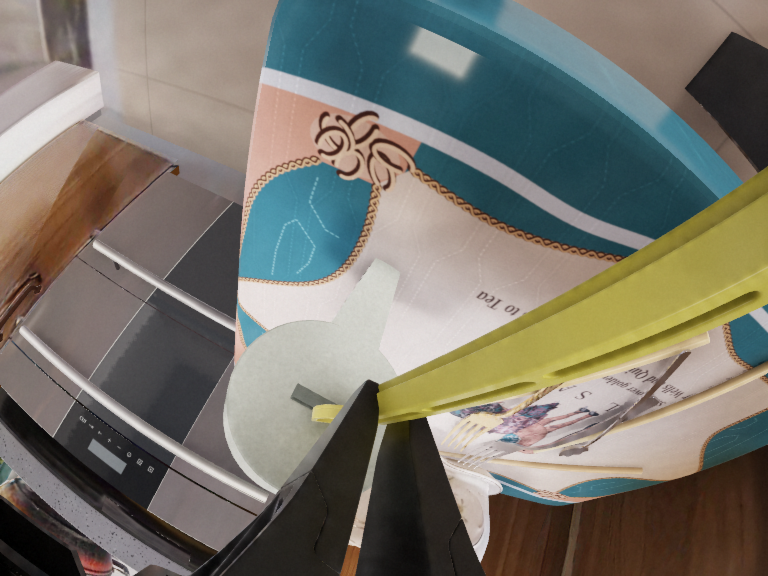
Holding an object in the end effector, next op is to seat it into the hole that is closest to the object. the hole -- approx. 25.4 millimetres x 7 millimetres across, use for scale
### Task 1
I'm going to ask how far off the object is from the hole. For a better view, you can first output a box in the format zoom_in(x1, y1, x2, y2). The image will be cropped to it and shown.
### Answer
zoom_in(220, 270, 470, 520)
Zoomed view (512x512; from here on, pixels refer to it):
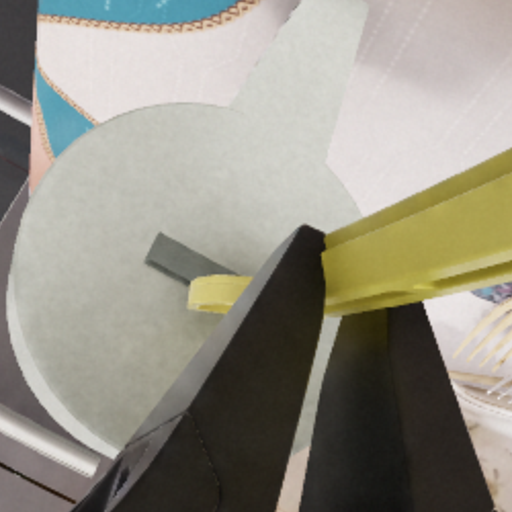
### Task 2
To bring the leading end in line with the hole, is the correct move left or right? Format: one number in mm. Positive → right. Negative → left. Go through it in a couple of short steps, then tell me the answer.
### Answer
Leading end at (241, 305), hole at (211, 279)
Gap along the axis ≈ 2.2 mm
Pushed straight in, it lands at (237, 308)
Its miss has a component of 28.3 px right
Scale that way ≈ 5.17 px/mm
Offset = 28.3 / 5.17 = 5.5 mm
So: -5.5
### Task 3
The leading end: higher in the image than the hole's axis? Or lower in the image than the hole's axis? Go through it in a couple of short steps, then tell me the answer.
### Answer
Leading end at (241, 305), hole at (211, 279)
Gap along the axis ≈ 2.2 mm
Pushed straight in, it lands at (237, 308)
Its miss has a component of 25.2 px down in the image
Scale that way ≈ 5.16 px/mm
Offset = 25.2 / 5.16 = 4.9 mm
So: Lower
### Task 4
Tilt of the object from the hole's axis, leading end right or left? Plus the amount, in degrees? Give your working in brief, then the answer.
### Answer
Leading end at (241, 305)
50 mm back along its center line: (350, 274)
If it were straight, that would be at (365, 234)
The difference has a component of 14.0 px left
At about 7.13 px/mm, that's 14.0 / 7.13 = 2.0 mm
Its tail end leans asin(2.0 / 50) = 2° that way, so its leading end points right
So: Right, 2°
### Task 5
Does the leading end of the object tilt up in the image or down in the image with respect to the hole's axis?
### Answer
Up
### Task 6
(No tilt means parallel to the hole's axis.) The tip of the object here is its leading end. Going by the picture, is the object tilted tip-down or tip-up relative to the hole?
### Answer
tip-up
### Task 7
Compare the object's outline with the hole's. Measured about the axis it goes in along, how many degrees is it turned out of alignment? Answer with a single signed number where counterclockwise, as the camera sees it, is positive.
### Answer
+18 degrees
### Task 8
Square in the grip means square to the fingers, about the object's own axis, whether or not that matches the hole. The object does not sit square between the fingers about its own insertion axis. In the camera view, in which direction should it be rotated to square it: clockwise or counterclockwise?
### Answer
Clockwise
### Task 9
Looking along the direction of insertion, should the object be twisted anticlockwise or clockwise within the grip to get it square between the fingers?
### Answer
clockwise
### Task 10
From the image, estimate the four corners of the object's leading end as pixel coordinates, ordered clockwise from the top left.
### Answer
(188, 285), (295, 302), (293, 325), (185, 309)
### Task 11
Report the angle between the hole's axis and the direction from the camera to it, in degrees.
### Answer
21°
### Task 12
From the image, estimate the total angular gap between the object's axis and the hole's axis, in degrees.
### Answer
7°
